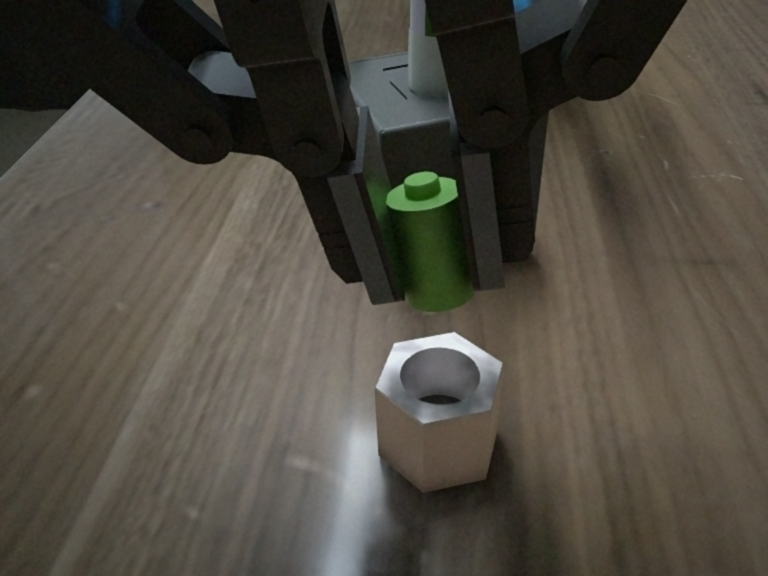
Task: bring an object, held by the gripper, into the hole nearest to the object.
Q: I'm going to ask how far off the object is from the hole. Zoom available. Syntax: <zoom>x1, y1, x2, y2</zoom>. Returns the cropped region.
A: <zoom>230, 100, 610, 480</zoom>
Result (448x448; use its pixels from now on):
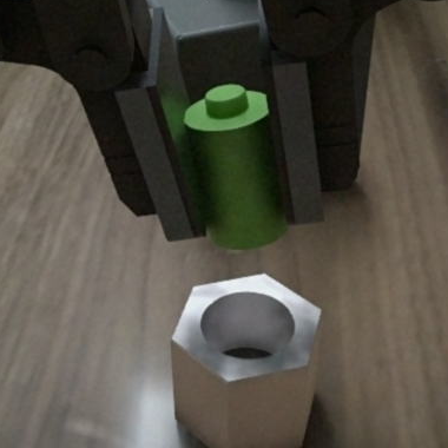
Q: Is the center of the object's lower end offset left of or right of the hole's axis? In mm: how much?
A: Left, 0.1 mm
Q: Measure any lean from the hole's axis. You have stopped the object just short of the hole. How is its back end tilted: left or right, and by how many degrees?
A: Left, 10°
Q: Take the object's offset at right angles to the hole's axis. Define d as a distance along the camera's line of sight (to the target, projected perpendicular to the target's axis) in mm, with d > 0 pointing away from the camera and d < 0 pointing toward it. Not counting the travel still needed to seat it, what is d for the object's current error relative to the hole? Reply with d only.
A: 5.2
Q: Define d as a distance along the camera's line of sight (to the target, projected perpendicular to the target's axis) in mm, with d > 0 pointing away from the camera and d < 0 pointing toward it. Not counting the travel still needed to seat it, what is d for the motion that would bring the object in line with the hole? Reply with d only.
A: -5.2
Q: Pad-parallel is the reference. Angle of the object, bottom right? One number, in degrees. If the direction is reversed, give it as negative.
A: 0
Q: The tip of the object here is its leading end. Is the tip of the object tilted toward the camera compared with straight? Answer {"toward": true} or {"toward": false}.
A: {"toward": true}
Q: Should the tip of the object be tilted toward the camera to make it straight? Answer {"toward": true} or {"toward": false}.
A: {"toward": false}
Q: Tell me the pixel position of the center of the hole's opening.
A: x=247, y=324
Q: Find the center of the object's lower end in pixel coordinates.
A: x=248, y=226
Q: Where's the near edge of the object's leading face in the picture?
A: x=247, y=250
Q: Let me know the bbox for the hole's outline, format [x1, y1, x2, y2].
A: [200, 291, 294, 359]
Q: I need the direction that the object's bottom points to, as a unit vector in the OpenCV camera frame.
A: [0.19, 0.84, 0.50]
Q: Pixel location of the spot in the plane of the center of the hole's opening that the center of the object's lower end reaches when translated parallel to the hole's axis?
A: x=247, y=305
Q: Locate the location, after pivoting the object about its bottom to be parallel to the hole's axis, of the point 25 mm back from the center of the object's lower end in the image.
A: x=250, y=114
